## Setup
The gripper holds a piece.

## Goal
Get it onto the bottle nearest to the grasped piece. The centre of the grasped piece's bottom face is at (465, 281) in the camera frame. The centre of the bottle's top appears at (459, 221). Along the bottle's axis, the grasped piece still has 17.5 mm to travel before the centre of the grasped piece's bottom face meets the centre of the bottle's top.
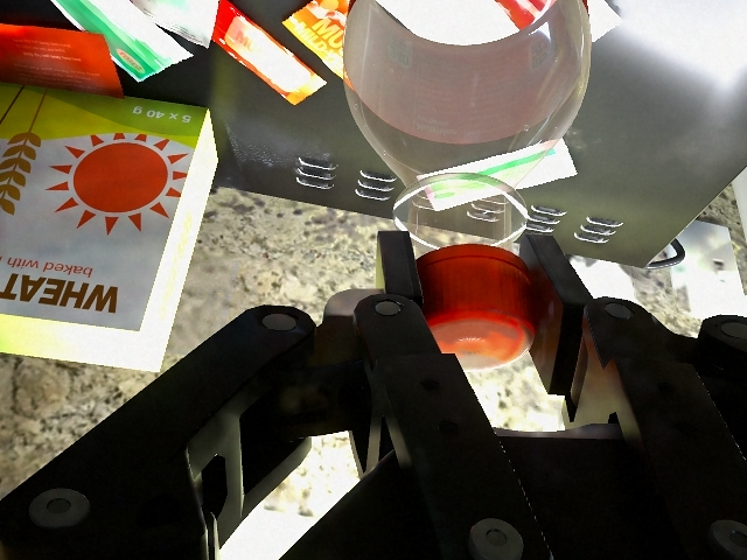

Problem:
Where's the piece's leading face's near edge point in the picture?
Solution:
(466, 243)
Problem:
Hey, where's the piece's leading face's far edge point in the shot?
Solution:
(464, 313)
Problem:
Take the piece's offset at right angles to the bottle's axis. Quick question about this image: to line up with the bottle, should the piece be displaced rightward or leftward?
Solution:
It should be displaced leftward.
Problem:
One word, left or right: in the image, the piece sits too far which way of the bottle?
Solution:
right
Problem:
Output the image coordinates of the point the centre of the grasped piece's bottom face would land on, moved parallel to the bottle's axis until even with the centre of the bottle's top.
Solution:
(466, 221)
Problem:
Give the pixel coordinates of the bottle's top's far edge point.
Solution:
(458, 259)
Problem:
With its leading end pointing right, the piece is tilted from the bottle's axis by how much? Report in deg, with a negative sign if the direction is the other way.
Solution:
-4
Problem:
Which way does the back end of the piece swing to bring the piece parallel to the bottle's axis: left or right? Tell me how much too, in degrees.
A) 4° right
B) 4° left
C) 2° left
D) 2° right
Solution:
B
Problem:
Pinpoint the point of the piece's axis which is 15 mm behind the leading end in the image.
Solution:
(469, 338)
